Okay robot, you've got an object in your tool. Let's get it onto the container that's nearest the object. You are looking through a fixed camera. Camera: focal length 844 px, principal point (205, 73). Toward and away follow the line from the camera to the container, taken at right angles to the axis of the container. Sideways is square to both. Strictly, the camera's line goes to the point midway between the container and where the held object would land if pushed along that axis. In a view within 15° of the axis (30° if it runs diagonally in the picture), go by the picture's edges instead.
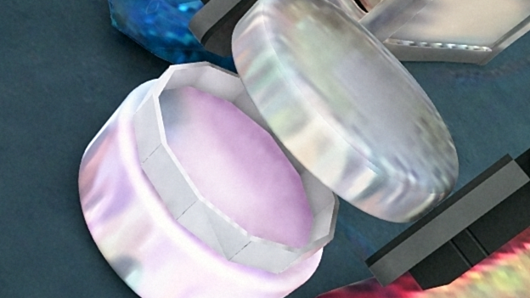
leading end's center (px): (333, 111)
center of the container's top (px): (250, 150)
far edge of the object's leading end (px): (366, 78)
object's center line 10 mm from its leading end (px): (364, 83)
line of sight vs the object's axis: 67 degrees
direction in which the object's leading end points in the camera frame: [-0.61, 0.64, 0.46]
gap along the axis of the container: 18.6 mm
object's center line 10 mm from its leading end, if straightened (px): (363, 83)

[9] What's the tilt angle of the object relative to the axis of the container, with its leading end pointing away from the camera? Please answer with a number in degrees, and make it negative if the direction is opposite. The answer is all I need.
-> -3

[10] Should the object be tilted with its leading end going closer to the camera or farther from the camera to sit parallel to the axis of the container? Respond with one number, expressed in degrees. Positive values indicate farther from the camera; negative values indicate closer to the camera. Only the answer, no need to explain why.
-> +3

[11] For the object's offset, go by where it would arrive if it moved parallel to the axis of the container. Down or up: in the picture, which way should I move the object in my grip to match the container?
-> up

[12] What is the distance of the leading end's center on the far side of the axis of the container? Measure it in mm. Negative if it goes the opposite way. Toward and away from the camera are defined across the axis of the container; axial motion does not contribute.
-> +7.5

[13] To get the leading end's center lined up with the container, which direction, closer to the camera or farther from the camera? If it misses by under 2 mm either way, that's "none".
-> closer
